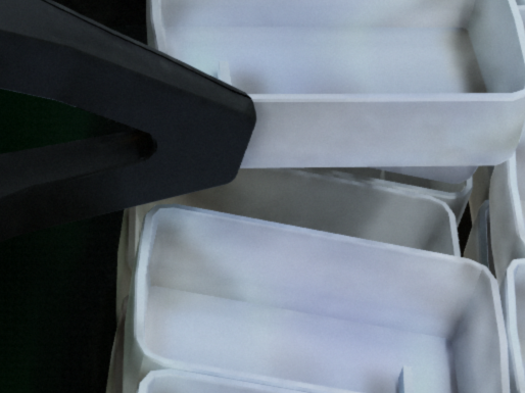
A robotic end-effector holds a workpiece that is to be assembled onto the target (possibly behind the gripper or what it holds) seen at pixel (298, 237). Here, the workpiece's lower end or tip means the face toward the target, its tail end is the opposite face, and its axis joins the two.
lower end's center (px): (328, 102)
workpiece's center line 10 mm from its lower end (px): (334, 55)
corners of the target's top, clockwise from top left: (133, 136), (458, 199), (471, 342), (120, 279)
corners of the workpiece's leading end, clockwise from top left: (152, 35), (473, 35), (510, 171), (169, 175)
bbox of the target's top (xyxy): [120, 136, 471, 342]
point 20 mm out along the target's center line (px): (326, 146)
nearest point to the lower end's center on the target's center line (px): (343, 91)
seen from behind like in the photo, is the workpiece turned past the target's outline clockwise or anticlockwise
anticlockwise
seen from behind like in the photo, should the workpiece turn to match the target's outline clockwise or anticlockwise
clockwise
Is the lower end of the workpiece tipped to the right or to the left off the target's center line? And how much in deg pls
7 deg right
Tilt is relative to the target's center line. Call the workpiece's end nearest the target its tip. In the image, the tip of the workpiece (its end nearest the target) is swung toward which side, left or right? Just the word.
right
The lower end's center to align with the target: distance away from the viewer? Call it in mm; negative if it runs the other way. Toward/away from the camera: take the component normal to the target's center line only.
4.2
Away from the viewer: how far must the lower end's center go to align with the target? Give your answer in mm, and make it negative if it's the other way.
4.2
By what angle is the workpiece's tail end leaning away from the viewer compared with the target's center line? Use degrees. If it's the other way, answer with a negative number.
-7
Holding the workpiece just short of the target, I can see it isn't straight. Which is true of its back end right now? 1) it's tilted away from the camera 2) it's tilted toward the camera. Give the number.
2
